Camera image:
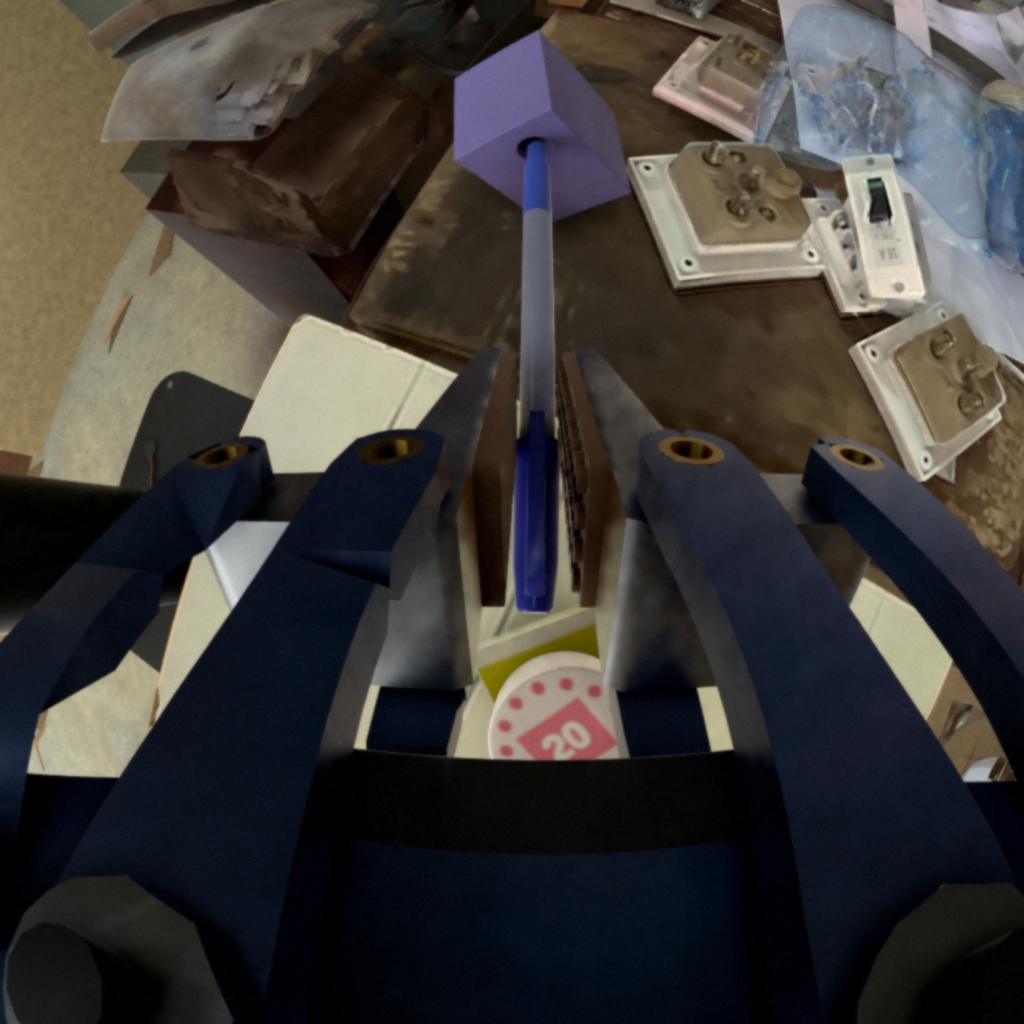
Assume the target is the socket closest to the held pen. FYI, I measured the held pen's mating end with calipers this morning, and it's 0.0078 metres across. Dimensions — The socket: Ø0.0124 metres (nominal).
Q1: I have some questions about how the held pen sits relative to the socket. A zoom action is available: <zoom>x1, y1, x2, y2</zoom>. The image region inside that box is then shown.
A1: <zoom>450, 90, 610, 250</zoom>
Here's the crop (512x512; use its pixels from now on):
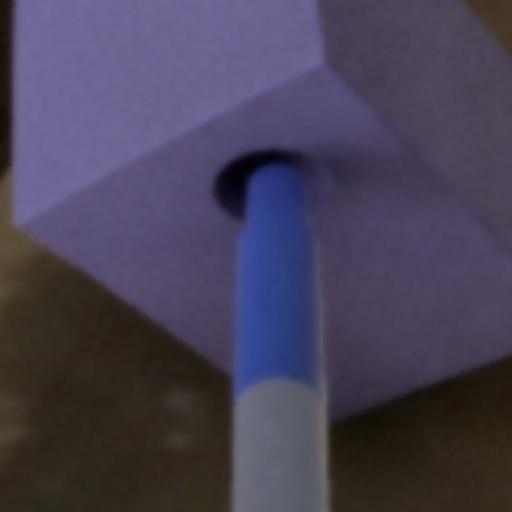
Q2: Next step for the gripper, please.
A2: Tilt the held pen's back end 2.9° to the right and 12.3° further from the camera, pivoting on its leading end. Shift the held pen 4.3 mm further from the camera. Then push it straight in.
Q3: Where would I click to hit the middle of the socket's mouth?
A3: (272, 187)
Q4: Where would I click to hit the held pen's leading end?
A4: (277, 181)
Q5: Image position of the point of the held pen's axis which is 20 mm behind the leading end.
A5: (278, 294)
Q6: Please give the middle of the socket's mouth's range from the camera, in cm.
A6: 18.2 cm
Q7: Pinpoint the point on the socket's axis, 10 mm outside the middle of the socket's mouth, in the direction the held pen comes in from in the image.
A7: (279, 254)
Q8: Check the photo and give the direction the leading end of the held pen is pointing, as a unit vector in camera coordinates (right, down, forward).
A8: [0.02, -0.97, 0.24]
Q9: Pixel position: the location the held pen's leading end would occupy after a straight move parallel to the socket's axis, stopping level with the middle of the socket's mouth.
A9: (275, 160)
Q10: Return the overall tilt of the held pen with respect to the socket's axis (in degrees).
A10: 12.6
